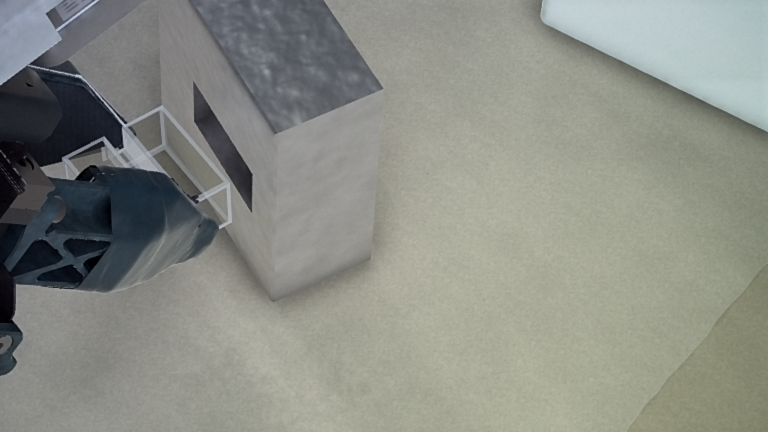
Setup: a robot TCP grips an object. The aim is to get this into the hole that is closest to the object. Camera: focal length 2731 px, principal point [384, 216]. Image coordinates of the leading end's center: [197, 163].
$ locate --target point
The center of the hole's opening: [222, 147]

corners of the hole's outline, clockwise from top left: [193, 80], [252, 173], [252, 214], [193, 121]
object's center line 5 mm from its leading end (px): [179, 172]
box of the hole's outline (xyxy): [193, 80, 252, 214]
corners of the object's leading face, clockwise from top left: [162, 105], [229, 182], [232, 222], [165, 144]
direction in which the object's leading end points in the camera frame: [0.81, -0.46, 0.36]
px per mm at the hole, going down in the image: 4.2
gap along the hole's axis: 6 mm
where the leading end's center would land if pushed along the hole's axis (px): [220, 153]
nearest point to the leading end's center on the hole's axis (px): [198, 157]

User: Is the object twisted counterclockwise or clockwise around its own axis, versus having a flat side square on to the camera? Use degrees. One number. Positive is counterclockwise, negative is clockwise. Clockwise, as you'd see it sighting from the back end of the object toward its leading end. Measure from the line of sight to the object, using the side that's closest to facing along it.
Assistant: 34.9

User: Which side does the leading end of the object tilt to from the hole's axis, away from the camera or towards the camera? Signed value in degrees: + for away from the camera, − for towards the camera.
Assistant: 3.9

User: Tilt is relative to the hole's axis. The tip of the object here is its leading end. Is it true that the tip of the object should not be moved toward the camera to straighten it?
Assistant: No

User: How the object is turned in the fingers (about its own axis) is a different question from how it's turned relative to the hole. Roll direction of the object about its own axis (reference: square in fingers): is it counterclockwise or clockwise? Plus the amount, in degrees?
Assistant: 3.3° counterclockwise

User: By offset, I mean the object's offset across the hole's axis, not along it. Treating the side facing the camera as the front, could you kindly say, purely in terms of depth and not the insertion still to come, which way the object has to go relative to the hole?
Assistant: Toward the front

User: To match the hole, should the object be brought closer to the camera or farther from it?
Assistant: Closer

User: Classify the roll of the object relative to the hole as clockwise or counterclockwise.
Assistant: counterclockwise
